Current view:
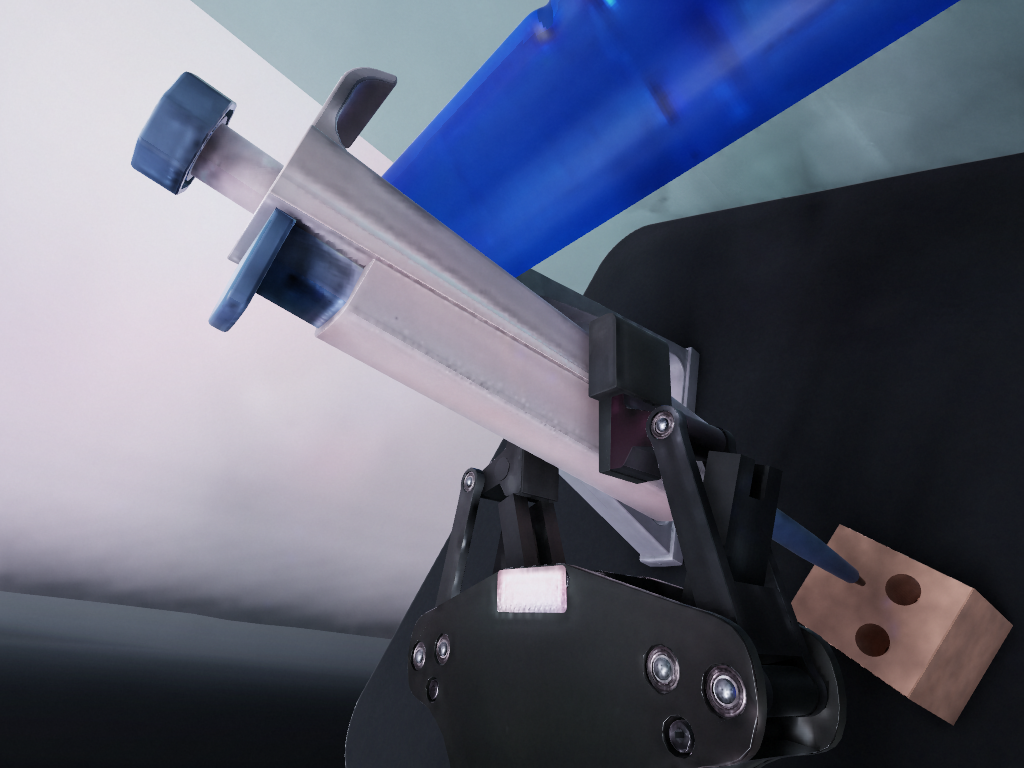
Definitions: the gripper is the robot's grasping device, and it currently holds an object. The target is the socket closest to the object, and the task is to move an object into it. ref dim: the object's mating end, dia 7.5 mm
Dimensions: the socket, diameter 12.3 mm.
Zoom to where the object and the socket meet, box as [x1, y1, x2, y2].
[810, 520, 950, 660]
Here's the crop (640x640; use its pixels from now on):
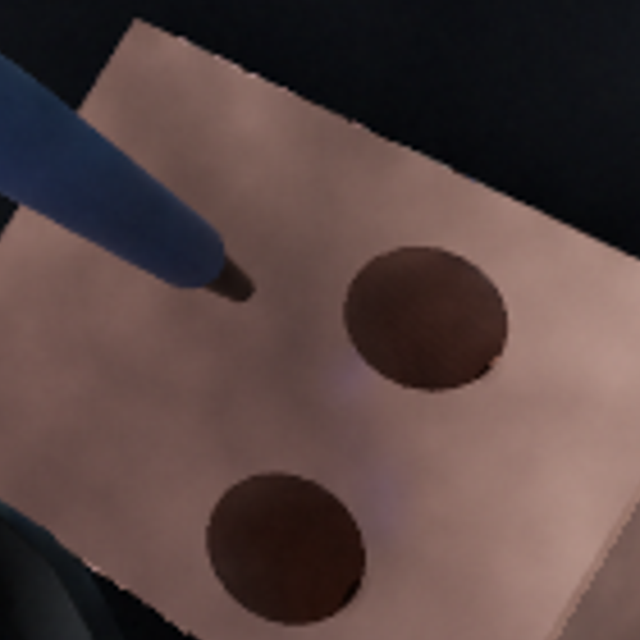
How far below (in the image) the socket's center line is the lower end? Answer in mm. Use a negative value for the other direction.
5.6
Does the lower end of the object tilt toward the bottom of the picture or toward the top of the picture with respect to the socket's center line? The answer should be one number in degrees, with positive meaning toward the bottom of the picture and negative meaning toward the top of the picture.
-1
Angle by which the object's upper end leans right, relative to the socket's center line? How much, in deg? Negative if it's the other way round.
-1
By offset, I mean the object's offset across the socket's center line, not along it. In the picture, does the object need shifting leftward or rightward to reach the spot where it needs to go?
It needs shifting rightward.
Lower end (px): (237, 286)
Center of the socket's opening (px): (424, 317)
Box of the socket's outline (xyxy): [344, 246, 508, 390]
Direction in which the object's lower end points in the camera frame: [0.74, 0.47, 0.47]
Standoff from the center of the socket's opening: 29.6 mm
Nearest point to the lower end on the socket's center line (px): (274, 195)
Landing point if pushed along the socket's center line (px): (390, 403)
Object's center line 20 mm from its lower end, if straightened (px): (121, 197)
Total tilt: 2°
